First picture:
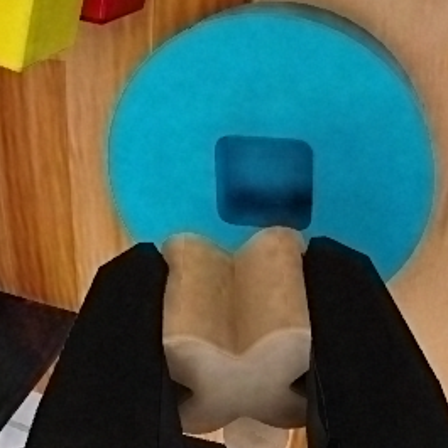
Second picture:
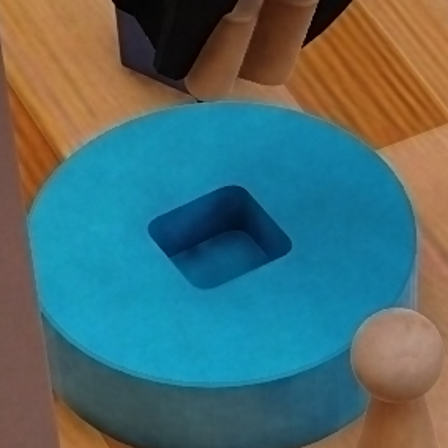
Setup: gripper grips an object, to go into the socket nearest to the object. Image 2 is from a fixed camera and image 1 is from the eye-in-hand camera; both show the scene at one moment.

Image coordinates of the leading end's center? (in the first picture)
(235, 284)

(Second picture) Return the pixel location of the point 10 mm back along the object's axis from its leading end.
(228, 20)

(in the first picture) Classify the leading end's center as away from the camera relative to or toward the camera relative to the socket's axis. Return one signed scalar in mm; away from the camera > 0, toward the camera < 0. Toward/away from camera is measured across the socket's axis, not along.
-5

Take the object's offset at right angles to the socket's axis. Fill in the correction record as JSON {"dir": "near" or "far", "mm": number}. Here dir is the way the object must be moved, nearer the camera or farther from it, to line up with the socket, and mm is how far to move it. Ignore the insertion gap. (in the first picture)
{"dir": "far", "mm": 5}

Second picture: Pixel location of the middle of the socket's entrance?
(219, 236)

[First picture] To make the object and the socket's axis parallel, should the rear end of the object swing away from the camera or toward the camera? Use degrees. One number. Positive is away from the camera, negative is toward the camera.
-3

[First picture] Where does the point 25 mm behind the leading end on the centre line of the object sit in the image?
(240, 390)

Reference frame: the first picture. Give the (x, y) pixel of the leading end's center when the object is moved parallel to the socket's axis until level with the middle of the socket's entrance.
(279, 173)

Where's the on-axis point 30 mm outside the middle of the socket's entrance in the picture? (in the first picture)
(239, 238)

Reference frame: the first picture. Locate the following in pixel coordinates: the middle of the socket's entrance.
(263, 184)

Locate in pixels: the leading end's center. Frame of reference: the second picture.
(217, 53)

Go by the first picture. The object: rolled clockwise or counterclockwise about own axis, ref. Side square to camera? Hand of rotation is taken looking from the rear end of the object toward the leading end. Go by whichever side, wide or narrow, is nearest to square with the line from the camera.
counterclockwise

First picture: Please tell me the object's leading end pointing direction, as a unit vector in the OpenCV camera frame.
[-0.01, -0.54, 0.84]

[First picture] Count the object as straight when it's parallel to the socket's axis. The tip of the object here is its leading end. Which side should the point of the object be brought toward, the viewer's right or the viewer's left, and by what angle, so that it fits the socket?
The viewer's right, 17°

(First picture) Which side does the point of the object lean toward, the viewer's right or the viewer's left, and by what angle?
The viewer's left, 17°

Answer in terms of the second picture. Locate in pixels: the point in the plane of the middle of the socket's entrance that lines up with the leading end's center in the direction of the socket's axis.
(227, 220)

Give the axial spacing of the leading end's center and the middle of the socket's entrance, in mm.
53 mm

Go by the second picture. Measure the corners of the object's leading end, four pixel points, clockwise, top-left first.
(137, 26), (232, 1), (296, 80), (200, 108)
